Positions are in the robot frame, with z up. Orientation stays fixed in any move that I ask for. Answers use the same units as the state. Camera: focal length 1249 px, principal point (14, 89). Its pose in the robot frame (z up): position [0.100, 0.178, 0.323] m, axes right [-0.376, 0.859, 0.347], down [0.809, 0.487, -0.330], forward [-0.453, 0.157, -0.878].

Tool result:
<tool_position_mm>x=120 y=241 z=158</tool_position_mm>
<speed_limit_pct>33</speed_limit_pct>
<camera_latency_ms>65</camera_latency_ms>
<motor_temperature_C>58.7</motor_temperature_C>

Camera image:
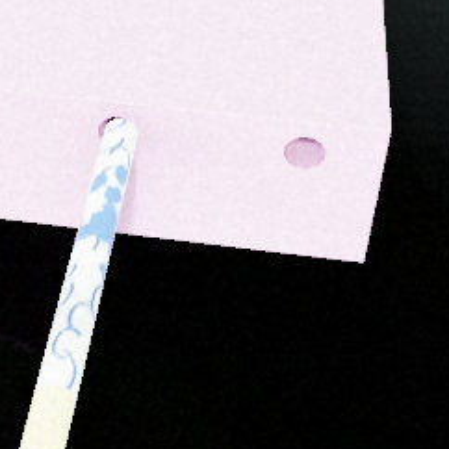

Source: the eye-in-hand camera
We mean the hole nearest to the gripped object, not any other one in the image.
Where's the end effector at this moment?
x=120 y=241 z=158
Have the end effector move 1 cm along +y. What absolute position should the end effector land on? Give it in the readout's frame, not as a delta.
x=120 y=251 z=158
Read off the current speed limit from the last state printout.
33%
